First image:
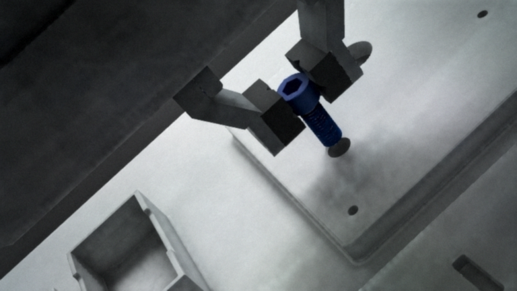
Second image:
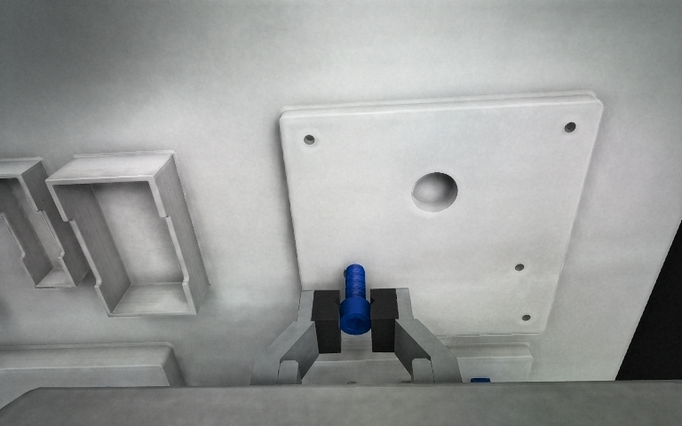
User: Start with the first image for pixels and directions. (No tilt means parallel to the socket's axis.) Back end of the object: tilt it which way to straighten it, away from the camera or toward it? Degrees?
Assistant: Away from the camera, 4°
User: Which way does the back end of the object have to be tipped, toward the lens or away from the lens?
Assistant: Away from the lens
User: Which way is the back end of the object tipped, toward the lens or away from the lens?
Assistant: Toward the lens
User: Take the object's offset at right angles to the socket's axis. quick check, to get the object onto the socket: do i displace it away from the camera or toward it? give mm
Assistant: toward the camera, 3.4 mm
